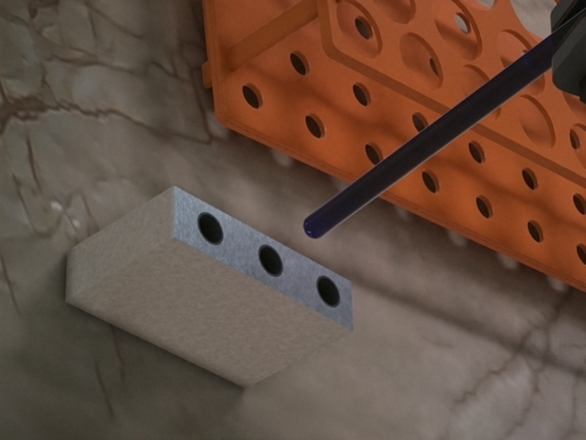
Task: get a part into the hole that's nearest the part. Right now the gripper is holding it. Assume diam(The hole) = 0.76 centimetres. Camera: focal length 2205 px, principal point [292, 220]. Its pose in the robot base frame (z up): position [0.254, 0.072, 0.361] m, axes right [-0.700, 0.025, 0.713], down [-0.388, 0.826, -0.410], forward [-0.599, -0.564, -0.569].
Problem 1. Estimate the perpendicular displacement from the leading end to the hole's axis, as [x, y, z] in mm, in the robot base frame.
[0.0, 2.2, 0.0]

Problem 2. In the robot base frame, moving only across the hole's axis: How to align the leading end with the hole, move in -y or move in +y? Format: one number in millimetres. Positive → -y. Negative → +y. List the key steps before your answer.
Move down in the image ≈ 1.7 mm, along [-0.68, 0.74, 0.00]
Move away from the camera ≈ -1.5 mm, along [-0.74, -0.68, 0.00]
y: 1.7 × 0.74 + -1.5 × -0.68 = 2.3 mm
Answer: -2.3

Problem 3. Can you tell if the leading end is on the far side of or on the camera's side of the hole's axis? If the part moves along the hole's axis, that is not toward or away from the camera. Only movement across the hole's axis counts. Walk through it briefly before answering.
Leading end at [307, 232], hole at [270, 260]
Gap along the axis ≈ 13.1 mm
Pushed straight in, it lands at [270, 253]
Its miss has a component of 3.4 px away from the camera
Scale that way ≈ 2.33 px/mm
Offset = 3.4 / 2.33 = 1.5 mm
Answer: far side

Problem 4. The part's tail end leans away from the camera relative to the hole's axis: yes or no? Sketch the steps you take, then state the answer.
Leading end at [307, 232]
50 mm back along its center line: [439, 133]
If it were straight, that would be at [461, 144]
The difference has a component of 11.1 px towards the camera
At about 2.16 px/mm, that's 11.1 / 2.16 = 5.1 mm
Its tail end leans asin(5.1 / 50) = 6° that way, so its leading end points away from the camera
Answer: no

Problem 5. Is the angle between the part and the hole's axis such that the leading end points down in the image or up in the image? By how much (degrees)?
down, 5°

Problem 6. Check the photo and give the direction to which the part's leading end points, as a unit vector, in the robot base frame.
[-0.14, 0.00, -0.99]

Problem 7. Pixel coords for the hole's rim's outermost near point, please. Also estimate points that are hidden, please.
[262, 265]

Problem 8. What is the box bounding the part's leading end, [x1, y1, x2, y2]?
[299, 222, 316, 241]

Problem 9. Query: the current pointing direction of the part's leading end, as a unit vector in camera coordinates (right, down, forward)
[-0.61, 0.46, 0.65]

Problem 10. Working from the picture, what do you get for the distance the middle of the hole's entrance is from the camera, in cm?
55.0 cm
